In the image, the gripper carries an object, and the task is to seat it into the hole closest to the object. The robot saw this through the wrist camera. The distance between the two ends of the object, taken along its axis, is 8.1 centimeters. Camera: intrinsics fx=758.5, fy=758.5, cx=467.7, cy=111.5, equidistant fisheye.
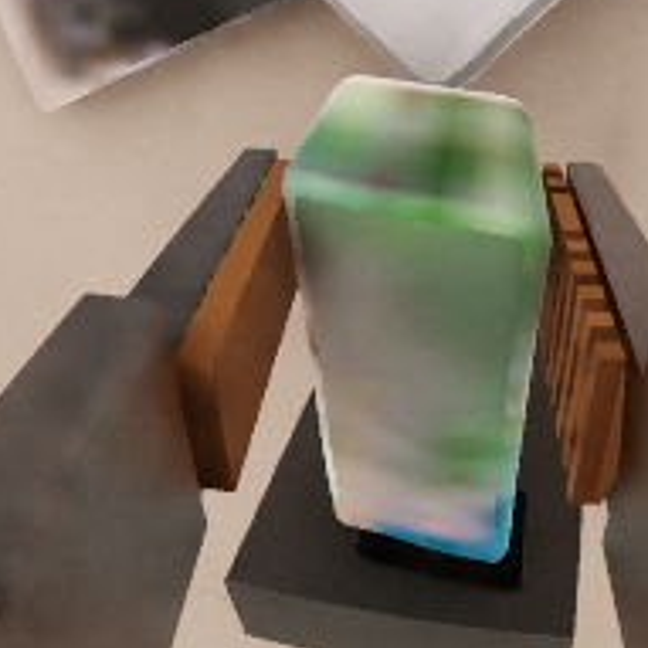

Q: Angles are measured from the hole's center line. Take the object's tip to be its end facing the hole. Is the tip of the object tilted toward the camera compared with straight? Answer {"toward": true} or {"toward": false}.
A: {"toward": false}

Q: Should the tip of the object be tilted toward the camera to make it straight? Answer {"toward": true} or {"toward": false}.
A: {"toward": true}

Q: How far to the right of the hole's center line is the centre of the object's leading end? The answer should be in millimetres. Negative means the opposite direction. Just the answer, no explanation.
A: -3
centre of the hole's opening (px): (446, 530)
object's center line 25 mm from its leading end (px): (426, 425)
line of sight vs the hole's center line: 36°
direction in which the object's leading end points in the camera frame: [-0.03, 0.83, 0.55]
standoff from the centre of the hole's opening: 11 mm
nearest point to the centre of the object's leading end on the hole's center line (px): (446, 496)
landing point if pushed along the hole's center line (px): (429, 531)
